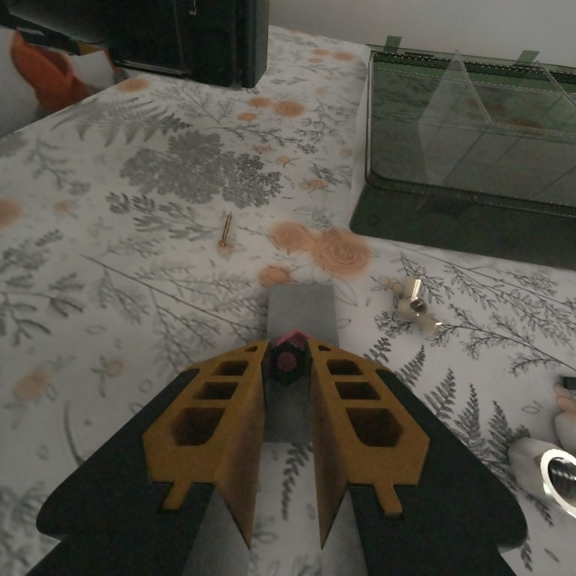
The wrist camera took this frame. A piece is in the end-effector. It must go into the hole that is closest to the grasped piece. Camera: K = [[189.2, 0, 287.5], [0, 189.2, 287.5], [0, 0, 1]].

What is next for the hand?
Tilt the piece's top 2 degrees right and 10 degrees up in the image, pivoting on its bottom. Move the piece 6.0 mm right and 4.0 mm up in the image. Then push it straight in.
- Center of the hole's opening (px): (297, 353)
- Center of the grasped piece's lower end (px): (286, 360)
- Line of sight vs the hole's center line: 7 degrees
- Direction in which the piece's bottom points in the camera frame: [0.01, 0.26, 0.96]

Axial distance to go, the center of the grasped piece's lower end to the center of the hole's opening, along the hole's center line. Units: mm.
Hard to tell from nearly end-on: roughly 0 to 10 mm. A look from the side would settle it.
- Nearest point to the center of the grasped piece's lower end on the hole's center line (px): (298, 352)
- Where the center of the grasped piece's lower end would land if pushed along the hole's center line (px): (286, 361)
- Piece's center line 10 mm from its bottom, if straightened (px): (287, 359)
